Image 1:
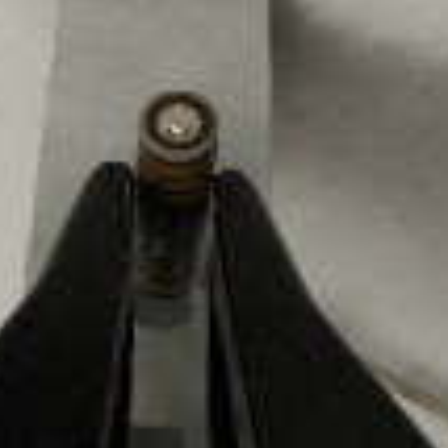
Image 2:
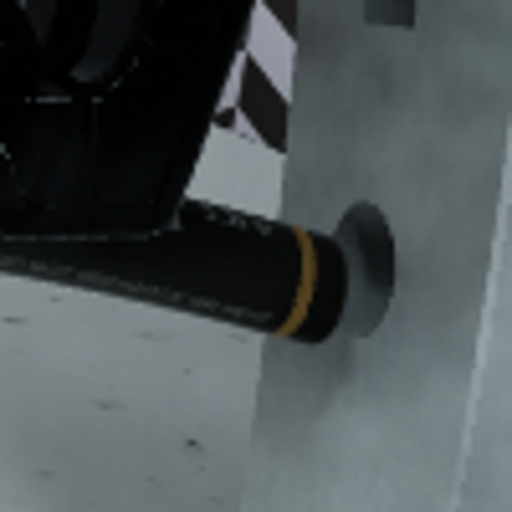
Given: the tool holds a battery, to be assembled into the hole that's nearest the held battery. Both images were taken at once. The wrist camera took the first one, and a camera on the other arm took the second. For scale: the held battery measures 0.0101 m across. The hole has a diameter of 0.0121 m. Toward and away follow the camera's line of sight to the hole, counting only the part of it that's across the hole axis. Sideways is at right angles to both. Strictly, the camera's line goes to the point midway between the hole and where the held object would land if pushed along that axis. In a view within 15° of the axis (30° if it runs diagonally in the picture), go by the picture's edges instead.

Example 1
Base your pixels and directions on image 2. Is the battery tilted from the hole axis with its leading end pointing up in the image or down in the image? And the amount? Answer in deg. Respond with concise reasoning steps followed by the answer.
Leading end at (330, 293)
10 mm back along its center line: (219, 264)
If it were straight, that would be at (218, 274)
The difference has a component of 10.2 px up in the image
At about 11.49 px/mm, that's 10.2 / 11.49 = 0.9 mm
Its tail end leans asin(0.9 / 10) = 5° that way, so its leading end points down in the image
Answer: down, 5 degrees
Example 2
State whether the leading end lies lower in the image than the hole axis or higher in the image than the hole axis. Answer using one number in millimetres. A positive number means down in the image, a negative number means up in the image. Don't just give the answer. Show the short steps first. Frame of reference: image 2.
Leading end at (330, 293), hole at (360, 269)
Gap along the axis ≈ 2.0 mm
Pushed straight in, it lands at (351, 297)
Its miss has a component of 29.2 px down in the image
Scale that way ≈ 11.27 px/mm
Offset = 29.2 / 11.27 = 2.6 mm
Answer: 2.6
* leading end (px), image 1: (166, 273)
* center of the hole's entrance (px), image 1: (159, 295)
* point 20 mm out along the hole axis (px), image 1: (162, 223)
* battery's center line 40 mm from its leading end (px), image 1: (178, 133)
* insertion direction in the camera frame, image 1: [-0.07, 0.69, 0.72]
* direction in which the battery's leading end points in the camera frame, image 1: [-0.09, 0.62, 0.78]
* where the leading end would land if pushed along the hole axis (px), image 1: (165, 280)
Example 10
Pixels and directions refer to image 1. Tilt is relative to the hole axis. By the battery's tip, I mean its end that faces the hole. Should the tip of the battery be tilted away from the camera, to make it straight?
No
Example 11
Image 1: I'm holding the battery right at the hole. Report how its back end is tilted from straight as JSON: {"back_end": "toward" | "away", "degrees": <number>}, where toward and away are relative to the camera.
{"back_end": "toward", "degrees": 5}
